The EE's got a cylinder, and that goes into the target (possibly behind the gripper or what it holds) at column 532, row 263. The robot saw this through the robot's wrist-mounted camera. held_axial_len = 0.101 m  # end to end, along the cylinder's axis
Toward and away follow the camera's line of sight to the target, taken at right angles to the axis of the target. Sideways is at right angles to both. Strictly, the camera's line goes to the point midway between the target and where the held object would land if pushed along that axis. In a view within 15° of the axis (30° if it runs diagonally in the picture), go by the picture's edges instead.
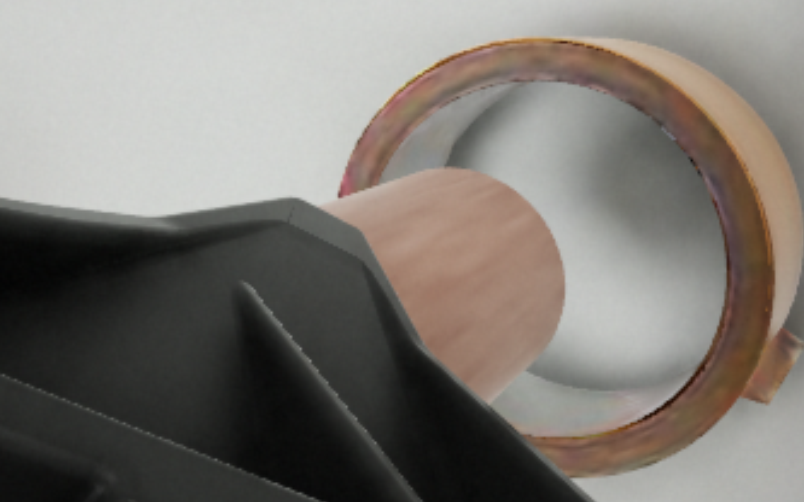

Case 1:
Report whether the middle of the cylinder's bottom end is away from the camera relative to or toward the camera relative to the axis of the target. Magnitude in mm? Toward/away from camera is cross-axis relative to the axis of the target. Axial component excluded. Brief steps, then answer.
Leading end at (454, 277), target at (532, 263)
Gap along the axis ≈ 28.3 mm
Pushed straight in, it lands at (502, 252)
Its miss has a component of 19.9 px away from the camera
Scale that way ≈ 4.45 px/mm
Offset = 19.9 / 4.45 = 4.5 mm
So: Away, 4.5 mm
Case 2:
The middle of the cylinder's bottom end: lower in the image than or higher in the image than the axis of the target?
Higher
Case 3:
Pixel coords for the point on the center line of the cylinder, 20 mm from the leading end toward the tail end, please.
(414, 300)
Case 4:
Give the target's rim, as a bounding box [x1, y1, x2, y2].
[366, 80, 728, 439]
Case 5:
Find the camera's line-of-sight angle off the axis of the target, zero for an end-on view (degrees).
21°
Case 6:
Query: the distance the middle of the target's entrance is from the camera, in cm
24.0 cm
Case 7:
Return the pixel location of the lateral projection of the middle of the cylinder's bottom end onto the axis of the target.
(485, 289)
